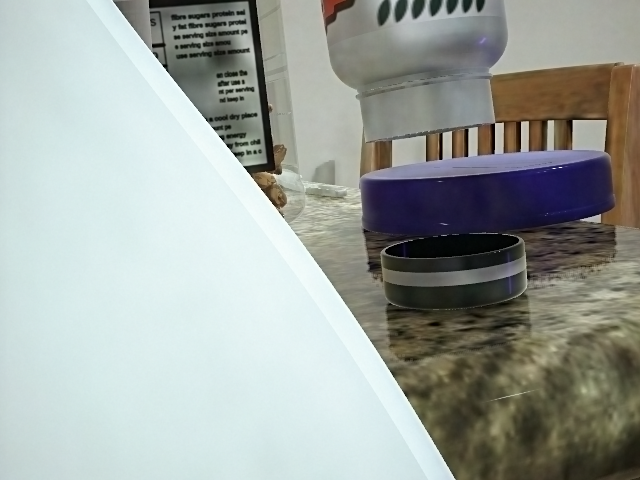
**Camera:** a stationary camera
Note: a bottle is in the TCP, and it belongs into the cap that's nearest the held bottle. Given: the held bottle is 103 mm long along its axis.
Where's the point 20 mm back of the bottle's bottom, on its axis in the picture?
(420, 62)
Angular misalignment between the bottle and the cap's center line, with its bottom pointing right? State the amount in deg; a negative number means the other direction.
3
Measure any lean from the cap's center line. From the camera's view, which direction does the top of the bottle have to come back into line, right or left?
Right
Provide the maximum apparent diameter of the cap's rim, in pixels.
135 px
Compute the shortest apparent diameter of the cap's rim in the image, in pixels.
22 px
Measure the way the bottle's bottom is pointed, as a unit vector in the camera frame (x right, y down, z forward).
[0.15, 0.99, 0.07]
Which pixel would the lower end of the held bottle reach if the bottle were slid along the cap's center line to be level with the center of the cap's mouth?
(439, 241)
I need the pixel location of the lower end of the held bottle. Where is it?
(429, 133)
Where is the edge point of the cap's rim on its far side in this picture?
(450, 235)
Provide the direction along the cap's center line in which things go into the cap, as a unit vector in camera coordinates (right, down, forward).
[0.11, 0.98, 0.14]
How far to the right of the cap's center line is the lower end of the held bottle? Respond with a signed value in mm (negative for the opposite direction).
-3.2
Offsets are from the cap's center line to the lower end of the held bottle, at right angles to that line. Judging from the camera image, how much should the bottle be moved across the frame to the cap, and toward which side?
3.2 mm toward the right
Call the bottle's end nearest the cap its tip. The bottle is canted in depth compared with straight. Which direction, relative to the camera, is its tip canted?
Toward the camera
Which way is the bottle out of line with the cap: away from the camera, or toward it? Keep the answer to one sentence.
It is out of line away from the camera.
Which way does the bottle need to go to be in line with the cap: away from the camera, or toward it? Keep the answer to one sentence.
It needs to go toward the camera.
